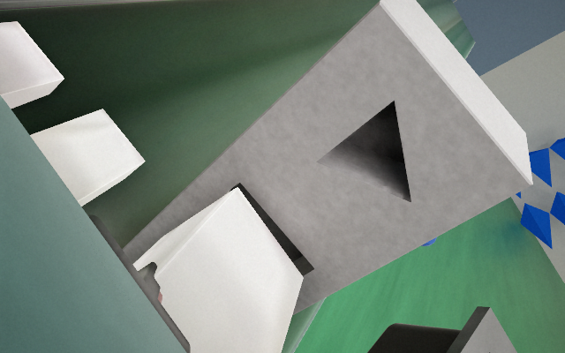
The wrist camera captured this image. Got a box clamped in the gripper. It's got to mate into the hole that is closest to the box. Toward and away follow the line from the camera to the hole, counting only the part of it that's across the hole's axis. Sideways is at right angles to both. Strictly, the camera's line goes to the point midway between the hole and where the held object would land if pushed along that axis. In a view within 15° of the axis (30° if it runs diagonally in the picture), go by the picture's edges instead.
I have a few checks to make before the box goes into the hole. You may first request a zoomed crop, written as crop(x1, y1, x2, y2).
crop(90, 53, 390, 353)
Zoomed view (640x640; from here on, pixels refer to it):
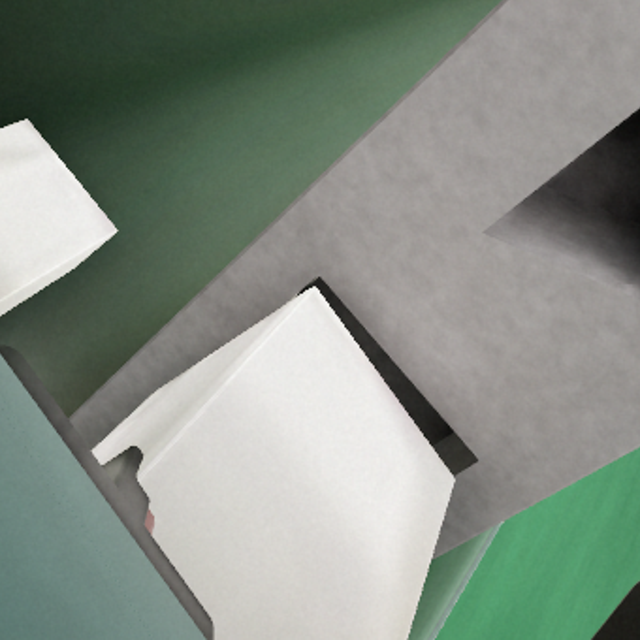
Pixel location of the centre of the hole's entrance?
(332, 417)
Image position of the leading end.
(302, 435)
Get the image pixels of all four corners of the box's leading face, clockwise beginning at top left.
(154, 391), (314, 285), (456, 480), (291, 571)
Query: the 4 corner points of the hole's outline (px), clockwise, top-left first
(200, 377), (318, 274), (479, 460), (344, 542)
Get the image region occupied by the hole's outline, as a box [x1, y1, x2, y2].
[200, 274, 479, 542]
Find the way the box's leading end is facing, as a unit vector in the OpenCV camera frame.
[0.19, -0.28, 0.94]
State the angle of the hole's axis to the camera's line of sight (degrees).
43
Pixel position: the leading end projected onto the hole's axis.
(310, 442)
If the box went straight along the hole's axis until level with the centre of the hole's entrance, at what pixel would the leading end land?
(325, 410)
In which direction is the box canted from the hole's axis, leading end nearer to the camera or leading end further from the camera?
Further
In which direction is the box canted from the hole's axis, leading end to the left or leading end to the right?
Left
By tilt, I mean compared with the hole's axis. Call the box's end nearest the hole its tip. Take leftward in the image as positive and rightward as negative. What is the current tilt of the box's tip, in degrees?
5°
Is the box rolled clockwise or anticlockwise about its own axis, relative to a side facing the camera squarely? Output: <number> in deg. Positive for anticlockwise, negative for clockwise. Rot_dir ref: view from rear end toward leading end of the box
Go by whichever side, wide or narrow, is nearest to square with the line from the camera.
-23
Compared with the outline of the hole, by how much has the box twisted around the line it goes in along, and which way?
Clockwise, 7°.
